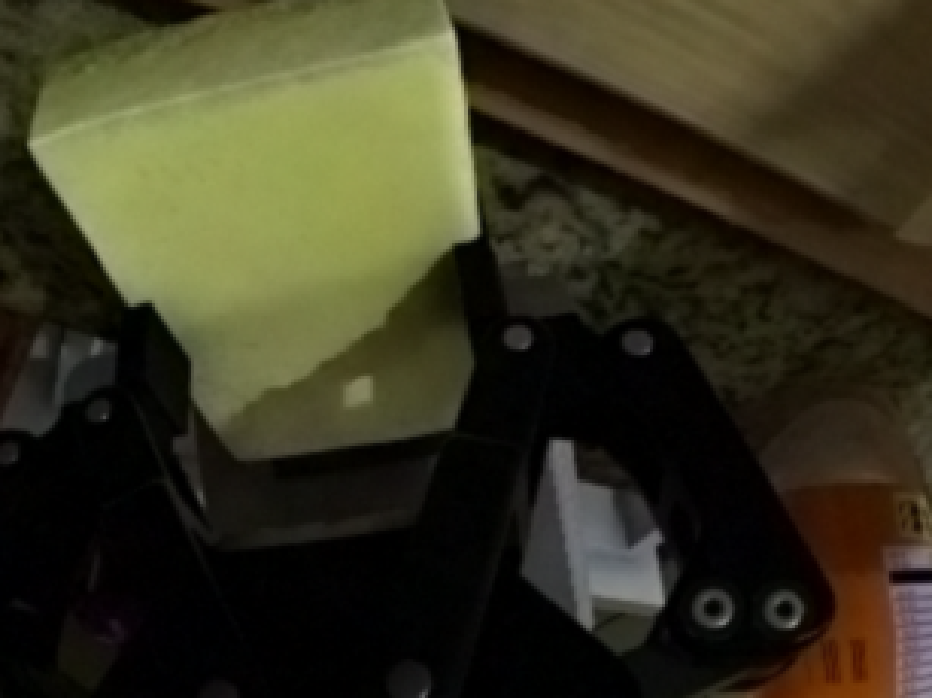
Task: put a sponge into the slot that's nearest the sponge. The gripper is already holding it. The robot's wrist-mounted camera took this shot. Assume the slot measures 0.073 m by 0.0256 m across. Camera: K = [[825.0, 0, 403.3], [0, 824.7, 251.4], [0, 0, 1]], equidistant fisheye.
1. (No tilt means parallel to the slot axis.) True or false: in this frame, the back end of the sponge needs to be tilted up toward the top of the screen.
False
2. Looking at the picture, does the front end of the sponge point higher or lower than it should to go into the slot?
lower
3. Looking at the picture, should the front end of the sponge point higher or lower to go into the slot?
higher
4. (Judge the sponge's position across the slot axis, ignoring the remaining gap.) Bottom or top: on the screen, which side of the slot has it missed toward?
top
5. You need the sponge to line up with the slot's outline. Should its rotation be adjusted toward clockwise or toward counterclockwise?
It should be adjusted toward clockwise.
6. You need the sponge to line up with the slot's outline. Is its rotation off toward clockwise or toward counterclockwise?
It's off toward counterclockwise.
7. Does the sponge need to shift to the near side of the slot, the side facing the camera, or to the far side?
far
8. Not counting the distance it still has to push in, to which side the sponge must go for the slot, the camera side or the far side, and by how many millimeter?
To the far side, 5 mm.
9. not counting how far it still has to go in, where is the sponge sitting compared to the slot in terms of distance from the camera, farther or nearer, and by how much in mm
nearer, 5 mm
